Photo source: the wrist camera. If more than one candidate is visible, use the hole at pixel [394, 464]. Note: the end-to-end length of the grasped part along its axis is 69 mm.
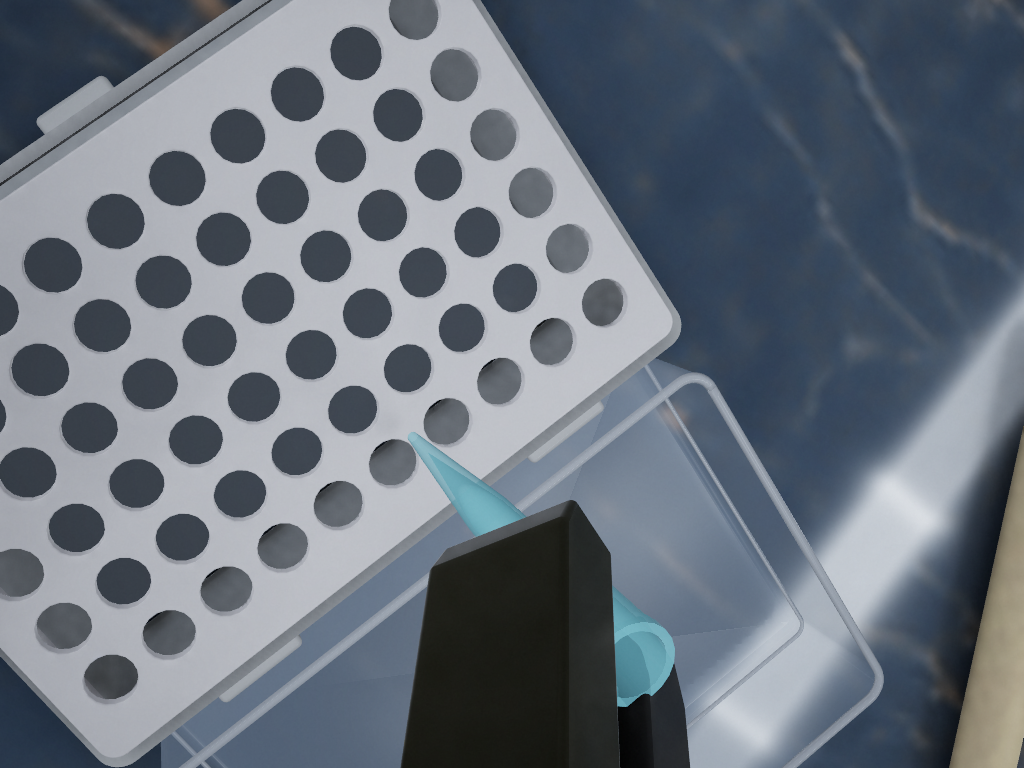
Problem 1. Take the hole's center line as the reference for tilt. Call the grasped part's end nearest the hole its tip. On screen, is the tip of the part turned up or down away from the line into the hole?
up
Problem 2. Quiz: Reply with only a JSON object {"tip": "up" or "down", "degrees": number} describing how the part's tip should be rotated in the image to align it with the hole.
{"tip": "down", "degrees": 8}
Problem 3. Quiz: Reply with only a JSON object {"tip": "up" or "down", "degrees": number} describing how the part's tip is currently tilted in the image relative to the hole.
{"tip": "up", "degrees": 8}
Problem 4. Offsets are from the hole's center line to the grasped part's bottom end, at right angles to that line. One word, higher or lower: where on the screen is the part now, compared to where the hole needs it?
higher
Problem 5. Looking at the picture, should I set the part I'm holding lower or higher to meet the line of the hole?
lower
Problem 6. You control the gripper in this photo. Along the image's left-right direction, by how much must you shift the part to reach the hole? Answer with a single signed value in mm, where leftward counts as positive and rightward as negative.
+2.3 mm
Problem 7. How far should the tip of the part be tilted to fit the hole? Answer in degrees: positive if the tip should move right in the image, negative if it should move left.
+7°
